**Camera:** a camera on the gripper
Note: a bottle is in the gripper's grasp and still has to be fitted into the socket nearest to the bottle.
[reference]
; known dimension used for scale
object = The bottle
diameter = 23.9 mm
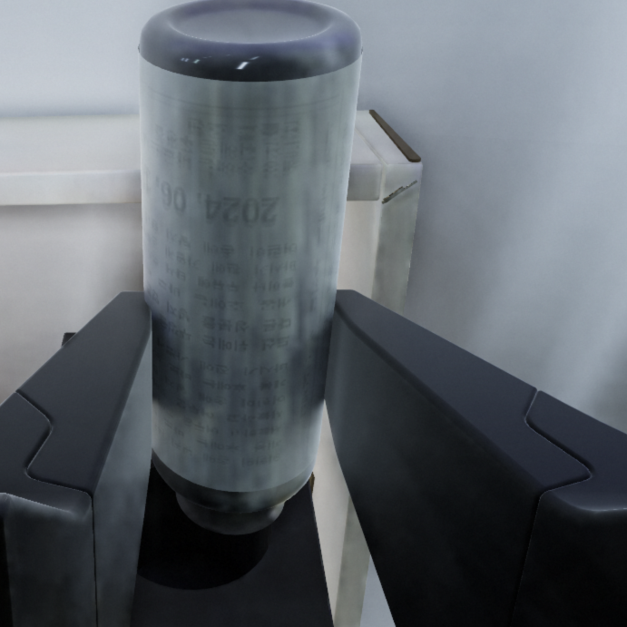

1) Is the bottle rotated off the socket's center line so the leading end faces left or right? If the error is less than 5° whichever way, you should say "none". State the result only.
none

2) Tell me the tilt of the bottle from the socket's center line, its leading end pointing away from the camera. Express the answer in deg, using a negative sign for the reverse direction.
1.3

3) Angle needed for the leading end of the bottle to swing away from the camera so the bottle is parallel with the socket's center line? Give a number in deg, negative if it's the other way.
-1.3

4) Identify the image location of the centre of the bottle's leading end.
(229, 491)

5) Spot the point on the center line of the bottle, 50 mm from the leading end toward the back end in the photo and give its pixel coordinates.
(242, 187)

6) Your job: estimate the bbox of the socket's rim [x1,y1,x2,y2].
[107, 461, 271, 589]

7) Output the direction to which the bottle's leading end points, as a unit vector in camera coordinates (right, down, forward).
[0.04, 0.87, 0.49]

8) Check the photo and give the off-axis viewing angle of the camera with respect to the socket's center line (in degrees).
42.8°

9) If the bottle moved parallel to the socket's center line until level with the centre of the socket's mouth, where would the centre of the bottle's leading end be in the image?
(229, 524)

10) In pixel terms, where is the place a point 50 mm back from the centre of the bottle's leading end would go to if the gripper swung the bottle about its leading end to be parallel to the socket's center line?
(234, 182)
